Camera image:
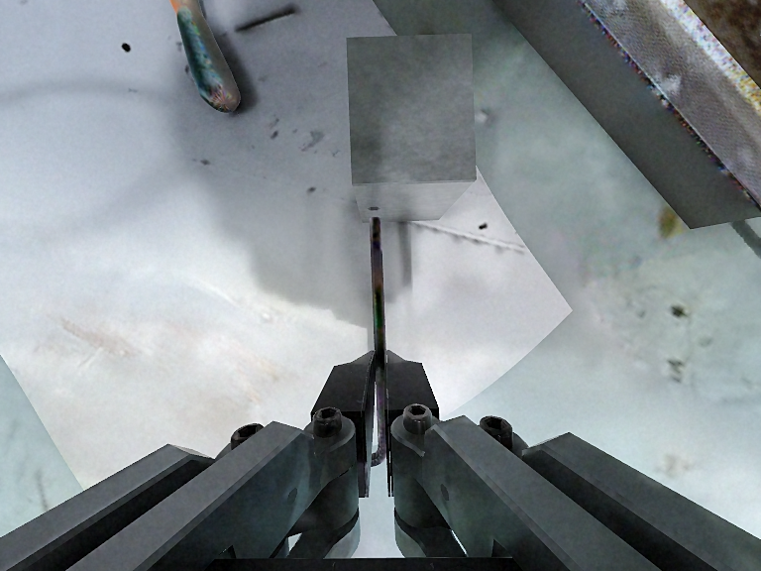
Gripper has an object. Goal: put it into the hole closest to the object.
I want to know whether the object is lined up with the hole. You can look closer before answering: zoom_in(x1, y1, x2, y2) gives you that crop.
zoom_in(340, 190, 440, 290)
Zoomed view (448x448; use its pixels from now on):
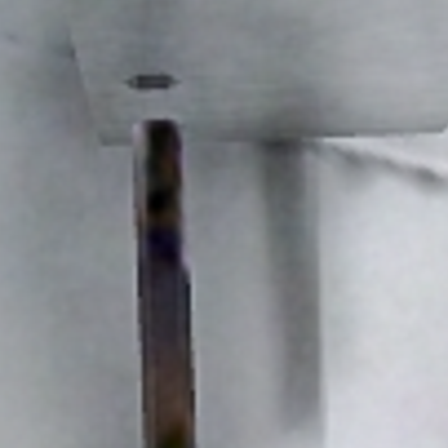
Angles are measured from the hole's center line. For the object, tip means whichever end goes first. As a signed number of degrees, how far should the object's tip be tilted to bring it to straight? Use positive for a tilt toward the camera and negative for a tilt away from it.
+4.1°
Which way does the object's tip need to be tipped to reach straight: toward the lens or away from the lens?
Toward the lens, by 4.1°.
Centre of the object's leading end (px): x=157, y=125
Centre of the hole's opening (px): x=152, y=82
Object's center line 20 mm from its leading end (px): x=164, y=316
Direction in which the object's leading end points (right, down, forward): [-0.04, -1.00, 0.07]
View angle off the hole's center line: 73.3°
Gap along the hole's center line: 4 mm
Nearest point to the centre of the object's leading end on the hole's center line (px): x=153, y=122
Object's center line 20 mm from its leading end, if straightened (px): x=164, y=318
